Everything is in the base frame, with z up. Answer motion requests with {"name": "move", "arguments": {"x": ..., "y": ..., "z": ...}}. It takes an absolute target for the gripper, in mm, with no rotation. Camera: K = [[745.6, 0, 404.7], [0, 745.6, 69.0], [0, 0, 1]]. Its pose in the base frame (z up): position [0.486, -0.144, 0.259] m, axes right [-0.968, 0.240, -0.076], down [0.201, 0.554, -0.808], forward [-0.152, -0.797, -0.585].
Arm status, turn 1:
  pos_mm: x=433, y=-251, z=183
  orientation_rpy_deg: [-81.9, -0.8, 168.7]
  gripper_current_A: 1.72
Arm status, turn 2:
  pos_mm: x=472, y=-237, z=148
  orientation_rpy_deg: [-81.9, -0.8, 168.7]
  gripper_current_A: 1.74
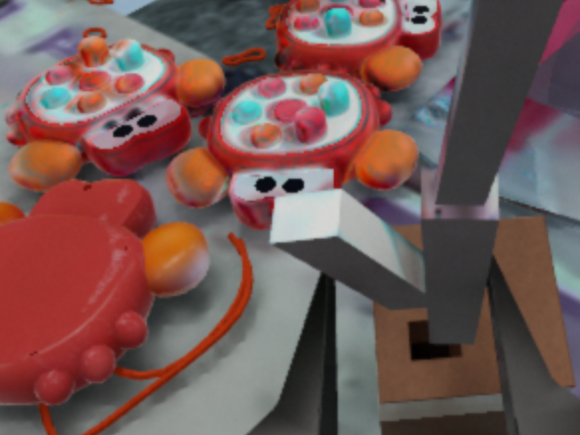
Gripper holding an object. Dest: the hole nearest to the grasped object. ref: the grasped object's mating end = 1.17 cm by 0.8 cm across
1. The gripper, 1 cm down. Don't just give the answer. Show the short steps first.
Now at x=472, y=-237, z=148
Move by x=0, y=0, z=-10
x: 472 + 0 = 472
y: -237 + 0 = -237
z: 148 - 10 = 138
Answer: {"name": "move", "arguments": {"x": 472, "y": -237, "z": 138}}
